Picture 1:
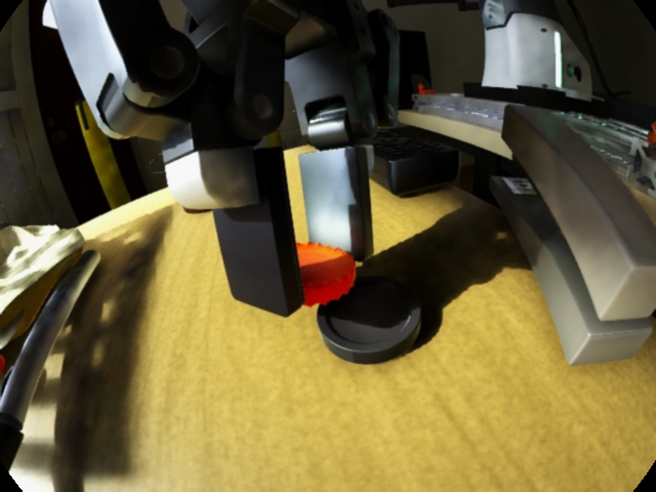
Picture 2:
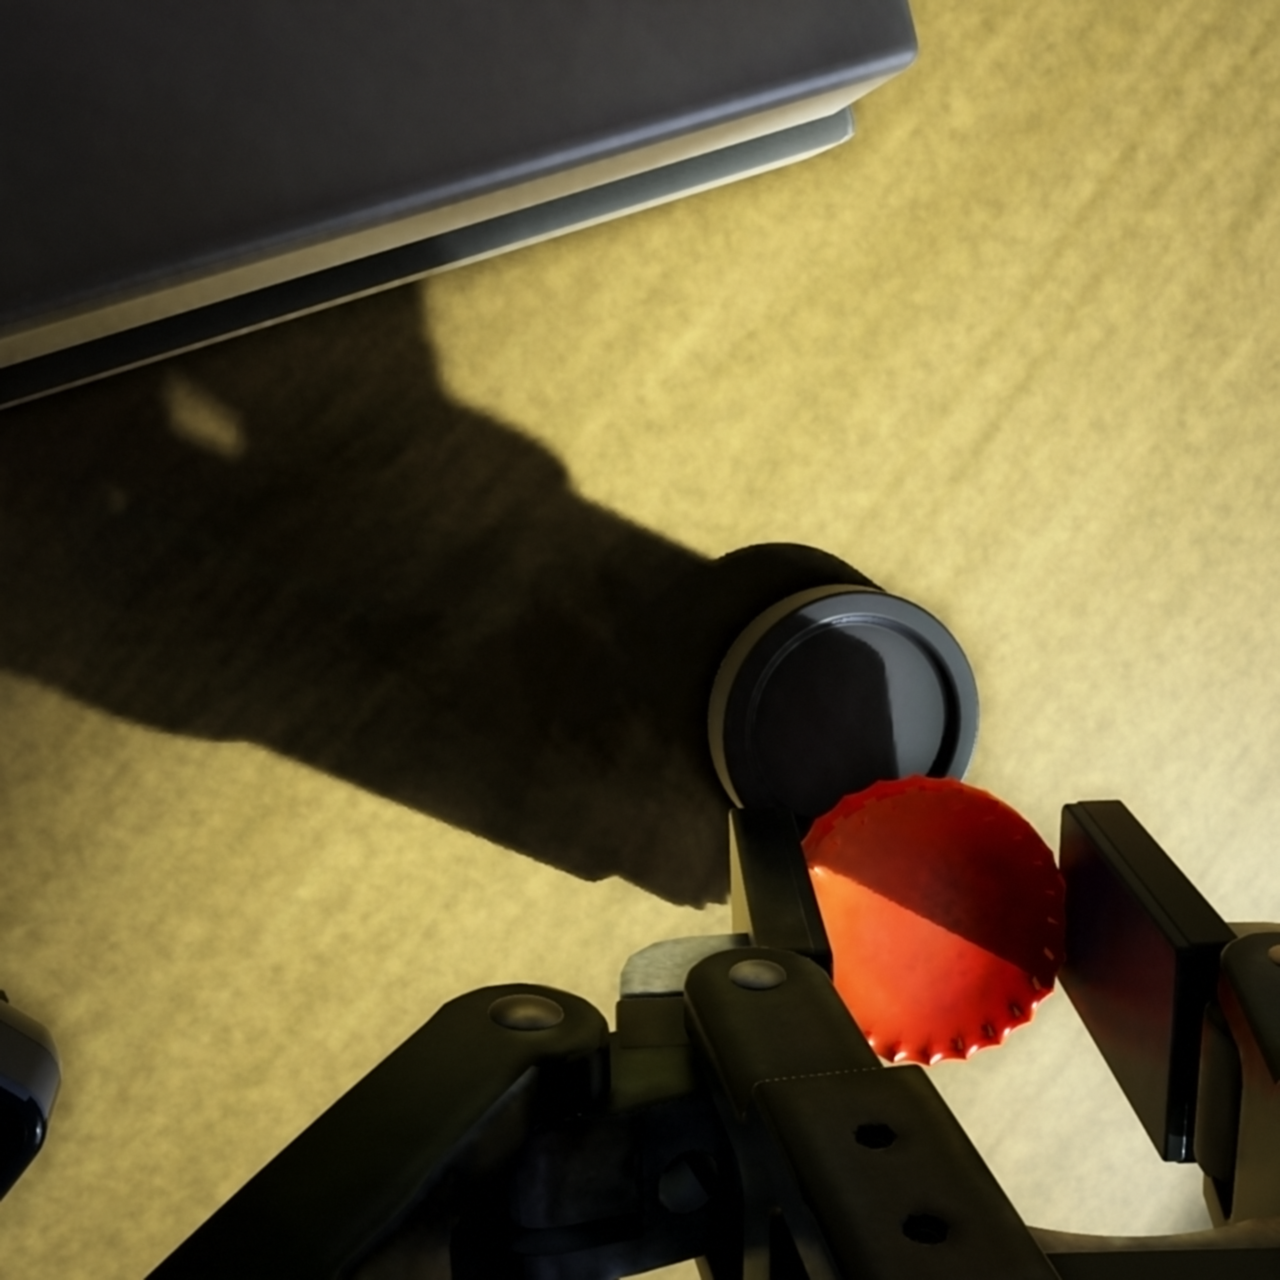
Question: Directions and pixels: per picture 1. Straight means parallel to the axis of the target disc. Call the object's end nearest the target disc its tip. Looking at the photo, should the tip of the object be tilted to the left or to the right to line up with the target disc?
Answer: To the right.

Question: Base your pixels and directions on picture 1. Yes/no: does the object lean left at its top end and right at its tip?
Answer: no

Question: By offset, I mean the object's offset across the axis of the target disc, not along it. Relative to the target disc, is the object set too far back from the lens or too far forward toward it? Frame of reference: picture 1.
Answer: Too far back from the lens, 10 mm.

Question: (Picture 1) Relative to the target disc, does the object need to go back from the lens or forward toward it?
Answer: Forward toward the lens, 10 mm.

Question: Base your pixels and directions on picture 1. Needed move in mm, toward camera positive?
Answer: 10 mm

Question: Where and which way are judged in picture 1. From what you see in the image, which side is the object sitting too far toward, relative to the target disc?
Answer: The left

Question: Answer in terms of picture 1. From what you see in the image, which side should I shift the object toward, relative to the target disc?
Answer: The right

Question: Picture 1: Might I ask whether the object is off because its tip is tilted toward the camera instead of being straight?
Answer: Yes

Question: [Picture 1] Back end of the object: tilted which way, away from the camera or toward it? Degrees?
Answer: Away from the camera, 9°
